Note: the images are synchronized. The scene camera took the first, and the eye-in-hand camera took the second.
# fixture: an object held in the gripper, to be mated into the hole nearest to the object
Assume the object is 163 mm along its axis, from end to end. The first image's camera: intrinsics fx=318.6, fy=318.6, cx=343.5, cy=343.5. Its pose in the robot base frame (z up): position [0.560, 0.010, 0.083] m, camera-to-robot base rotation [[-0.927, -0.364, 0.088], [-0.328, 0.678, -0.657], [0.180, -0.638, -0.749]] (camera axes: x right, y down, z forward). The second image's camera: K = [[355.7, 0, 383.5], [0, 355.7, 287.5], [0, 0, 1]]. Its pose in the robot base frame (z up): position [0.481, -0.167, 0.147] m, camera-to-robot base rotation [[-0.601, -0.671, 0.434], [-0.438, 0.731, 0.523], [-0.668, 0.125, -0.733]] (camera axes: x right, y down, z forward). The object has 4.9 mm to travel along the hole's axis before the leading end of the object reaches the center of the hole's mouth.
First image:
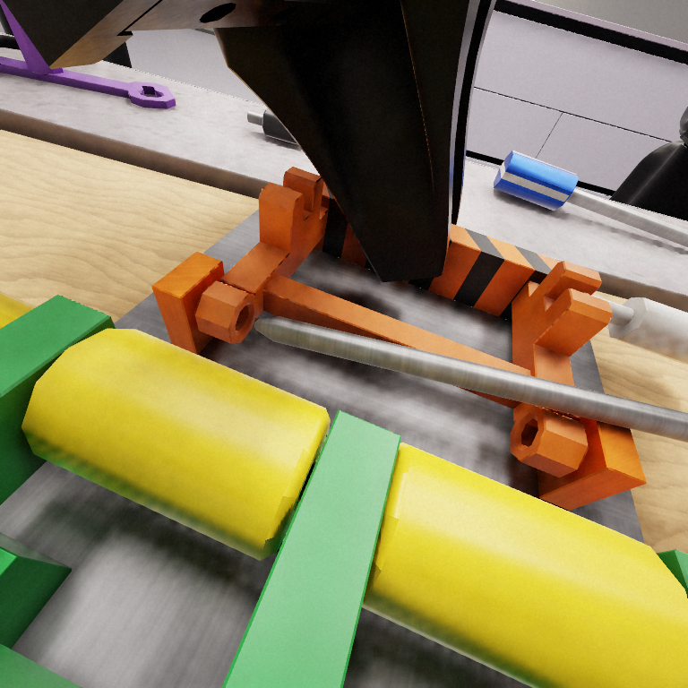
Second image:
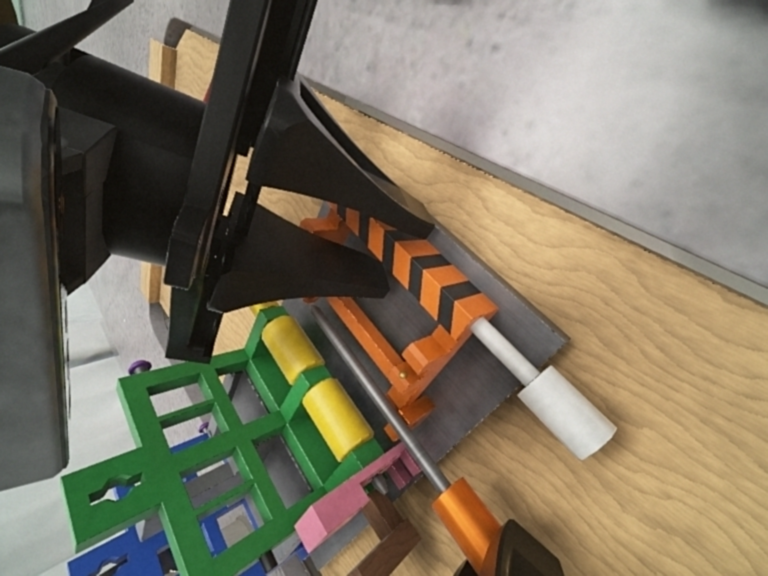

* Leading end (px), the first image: [256, 324]
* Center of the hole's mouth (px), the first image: [244, 319]
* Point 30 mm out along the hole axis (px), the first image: [356, 363]
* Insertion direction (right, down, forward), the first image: [-0.93, -0.36, 0.09]
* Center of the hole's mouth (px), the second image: [313, 295]
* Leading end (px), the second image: [311, 305]
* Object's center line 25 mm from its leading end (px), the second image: [333, 335]
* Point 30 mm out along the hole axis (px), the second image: [342, 333]
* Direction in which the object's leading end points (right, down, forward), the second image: [-0.57, -0.61, 0.55]
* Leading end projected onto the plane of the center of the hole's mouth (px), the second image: [307, 299]
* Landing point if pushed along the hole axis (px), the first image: [237, 316]
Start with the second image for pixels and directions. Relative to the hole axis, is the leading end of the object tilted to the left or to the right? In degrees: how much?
0°
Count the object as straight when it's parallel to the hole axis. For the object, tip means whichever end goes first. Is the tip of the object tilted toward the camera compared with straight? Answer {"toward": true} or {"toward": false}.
{"toward": false}
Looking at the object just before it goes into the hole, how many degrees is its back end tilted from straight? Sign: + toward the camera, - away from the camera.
+8°
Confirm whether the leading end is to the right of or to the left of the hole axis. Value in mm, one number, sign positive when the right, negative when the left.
-4.4
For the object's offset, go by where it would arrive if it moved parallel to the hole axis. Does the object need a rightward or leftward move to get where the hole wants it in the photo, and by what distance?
Rightward, 4.4 mm
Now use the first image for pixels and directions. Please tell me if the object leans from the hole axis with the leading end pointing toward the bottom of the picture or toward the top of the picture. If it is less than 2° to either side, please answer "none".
Down
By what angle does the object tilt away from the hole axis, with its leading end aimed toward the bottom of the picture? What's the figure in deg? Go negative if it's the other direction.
8
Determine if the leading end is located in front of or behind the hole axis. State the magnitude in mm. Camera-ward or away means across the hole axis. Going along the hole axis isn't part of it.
In front, 4.4 mm
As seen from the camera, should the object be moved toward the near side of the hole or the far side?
far
